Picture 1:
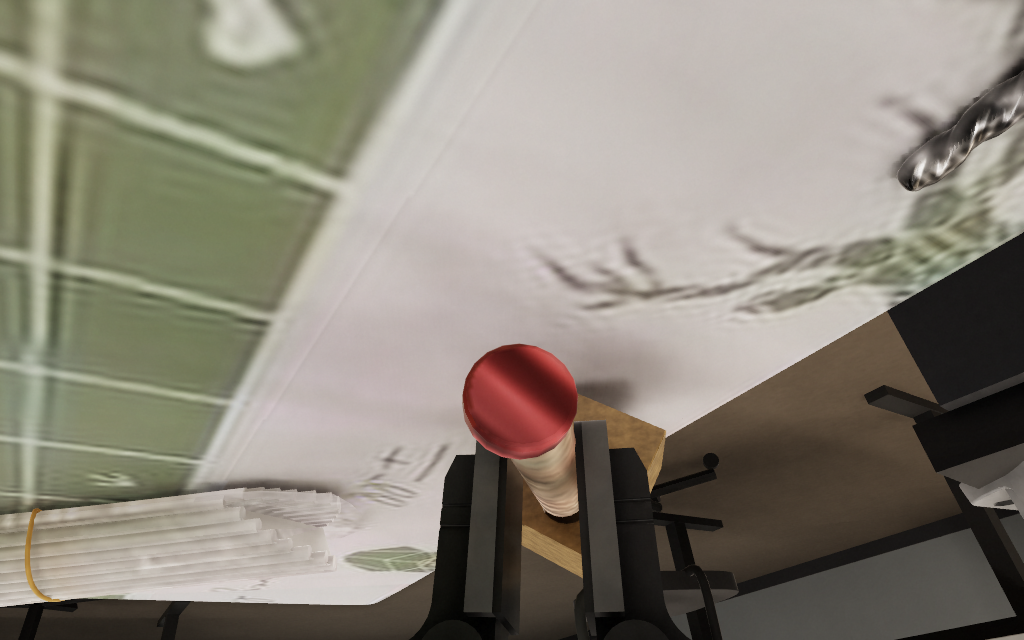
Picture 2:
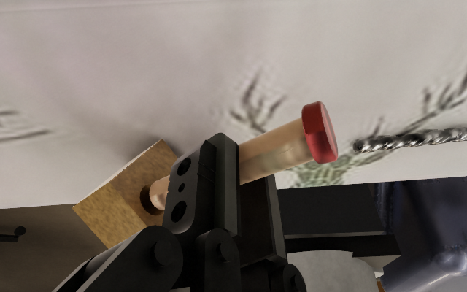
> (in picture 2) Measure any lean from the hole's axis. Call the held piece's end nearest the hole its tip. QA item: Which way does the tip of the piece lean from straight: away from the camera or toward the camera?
The tip leans 6° away from the camera.

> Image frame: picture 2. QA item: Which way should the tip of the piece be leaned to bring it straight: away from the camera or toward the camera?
The tip should be leaned 6° toward the camera.

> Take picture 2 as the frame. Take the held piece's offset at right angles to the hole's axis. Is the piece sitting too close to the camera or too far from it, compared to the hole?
Too close

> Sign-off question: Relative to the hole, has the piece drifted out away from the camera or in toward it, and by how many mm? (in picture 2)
In toward the camera, 1 mm

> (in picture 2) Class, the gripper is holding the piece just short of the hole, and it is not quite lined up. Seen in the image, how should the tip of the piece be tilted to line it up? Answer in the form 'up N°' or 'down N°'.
down 5°
